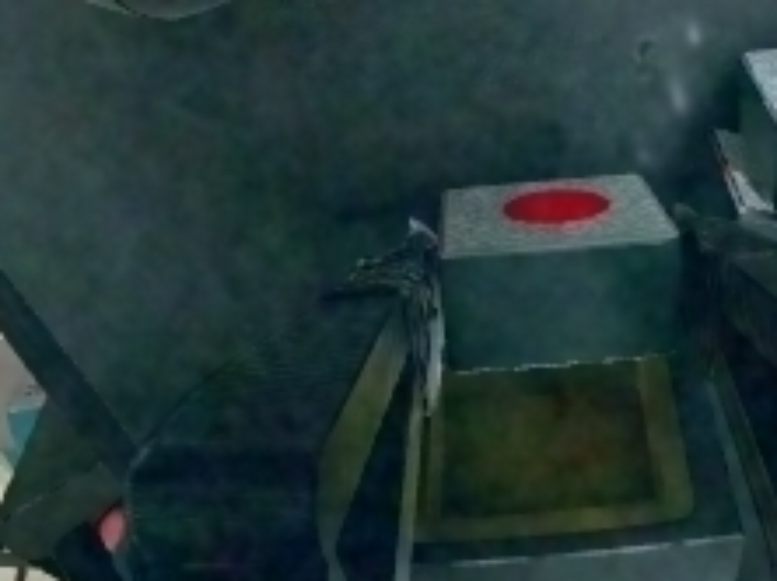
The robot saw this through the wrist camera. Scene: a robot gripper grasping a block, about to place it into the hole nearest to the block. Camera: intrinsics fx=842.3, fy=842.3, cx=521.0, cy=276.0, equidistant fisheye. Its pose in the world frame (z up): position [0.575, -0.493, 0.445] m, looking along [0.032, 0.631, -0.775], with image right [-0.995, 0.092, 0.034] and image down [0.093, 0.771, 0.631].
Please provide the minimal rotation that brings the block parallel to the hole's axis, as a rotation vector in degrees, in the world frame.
[-19, 0, 2]
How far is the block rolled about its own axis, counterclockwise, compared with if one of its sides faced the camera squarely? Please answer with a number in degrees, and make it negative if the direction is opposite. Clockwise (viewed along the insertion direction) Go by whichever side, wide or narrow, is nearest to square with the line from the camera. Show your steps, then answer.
Across its leading end, its midline runs from (449, 332) to (662, 316)
Square to the camera, that would run from (450, 329) to (663, 319)
So it's rolled about 5° counterclockwise
=> 5
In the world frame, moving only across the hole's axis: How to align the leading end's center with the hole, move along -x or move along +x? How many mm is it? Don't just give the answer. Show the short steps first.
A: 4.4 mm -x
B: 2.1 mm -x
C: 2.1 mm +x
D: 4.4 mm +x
Move right ≈ -4.5 mm, along [-1.00, 0.00, -0.01]
Move to the far side ≈ -11.1 mm, along [0.01, 0.00, -1.00]
x: -4.5 × -1.0 + -11.1 × 0.01 = 4.4 mm
=> D
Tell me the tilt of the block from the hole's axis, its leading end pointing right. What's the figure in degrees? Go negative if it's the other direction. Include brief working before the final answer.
Leading end at (557, 324)
20 mm back along its center line: (552, 216)
If it were straight, that would be at (548, 234)
The difference has a component of 5.6 px right
At about 6.0 px/mm, that's 5.6 / 6.0 = 0.9 mm
Its back end leans asin(0.9 / 20) = 3° that way, so its leading end points left
=> -3
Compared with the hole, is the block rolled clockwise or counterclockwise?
counterclockwise
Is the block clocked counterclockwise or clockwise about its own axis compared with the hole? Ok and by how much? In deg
3° counterclockwise
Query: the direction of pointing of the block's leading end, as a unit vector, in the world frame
[0.04, 0.94, 0.33]
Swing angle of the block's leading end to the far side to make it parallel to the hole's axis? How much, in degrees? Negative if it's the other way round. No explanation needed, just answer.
19
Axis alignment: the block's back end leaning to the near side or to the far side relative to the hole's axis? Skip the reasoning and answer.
far side
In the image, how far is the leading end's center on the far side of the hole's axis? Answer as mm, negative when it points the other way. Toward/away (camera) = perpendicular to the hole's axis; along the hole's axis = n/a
11.1
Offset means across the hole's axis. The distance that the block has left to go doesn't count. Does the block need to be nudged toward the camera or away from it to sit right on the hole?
Toward it
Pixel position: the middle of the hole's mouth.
(541, 423)
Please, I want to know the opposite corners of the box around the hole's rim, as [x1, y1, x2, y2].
[425, 338, 670, 521]
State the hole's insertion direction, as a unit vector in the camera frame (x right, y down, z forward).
[0.09, 0.77, 0.63]
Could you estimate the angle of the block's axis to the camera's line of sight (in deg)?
67
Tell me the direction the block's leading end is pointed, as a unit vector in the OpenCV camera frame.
[0.06, 0.94, 0.34]
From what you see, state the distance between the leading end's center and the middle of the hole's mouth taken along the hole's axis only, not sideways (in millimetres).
13.5
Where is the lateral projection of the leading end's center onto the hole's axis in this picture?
(535, 371)
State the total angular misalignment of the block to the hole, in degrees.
19
